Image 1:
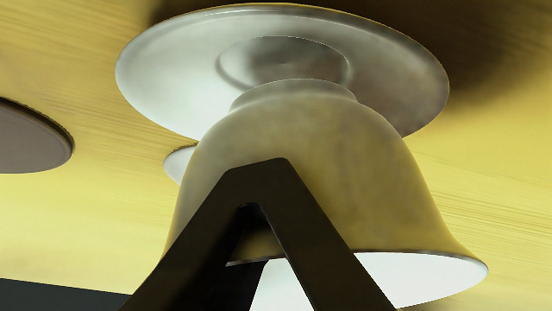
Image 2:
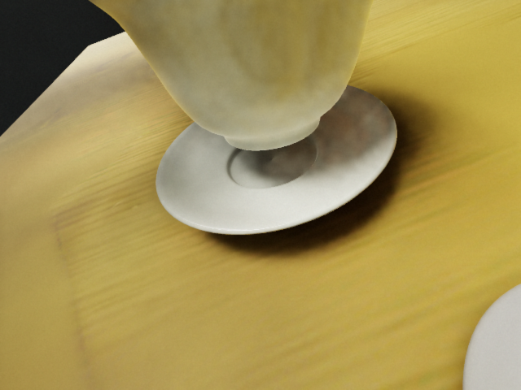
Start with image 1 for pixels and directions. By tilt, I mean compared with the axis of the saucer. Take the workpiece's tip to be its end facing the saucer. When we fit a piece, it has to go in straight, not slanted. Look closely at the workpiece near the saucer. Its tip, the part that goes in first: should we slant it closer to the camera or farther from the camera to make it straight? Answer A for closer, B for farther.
A
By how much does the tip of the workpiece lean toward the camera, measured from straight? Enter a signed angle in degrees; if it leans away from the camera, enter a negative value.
-2°
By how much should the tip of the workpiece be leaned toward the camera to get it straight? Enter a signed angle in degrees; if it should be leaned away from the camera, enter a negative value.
2°
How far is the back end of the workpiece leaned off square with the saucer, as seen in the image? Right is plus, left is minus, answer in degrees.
8°
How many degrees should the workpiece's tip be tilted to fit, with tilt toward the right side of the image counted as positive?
8°
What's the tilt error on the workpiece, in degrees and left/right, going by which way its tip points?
8° left
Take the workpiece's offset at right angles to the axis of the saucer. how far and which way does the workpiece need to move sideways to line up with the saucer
3.2 mm left
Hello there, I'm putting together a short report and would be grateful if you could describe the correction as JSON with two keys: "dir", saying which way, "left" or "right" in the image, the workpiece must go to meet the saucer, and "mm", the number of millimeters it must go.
{"dir": "left", "mm": 3.2}
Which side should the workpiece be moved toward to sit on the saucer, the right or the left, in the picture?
left
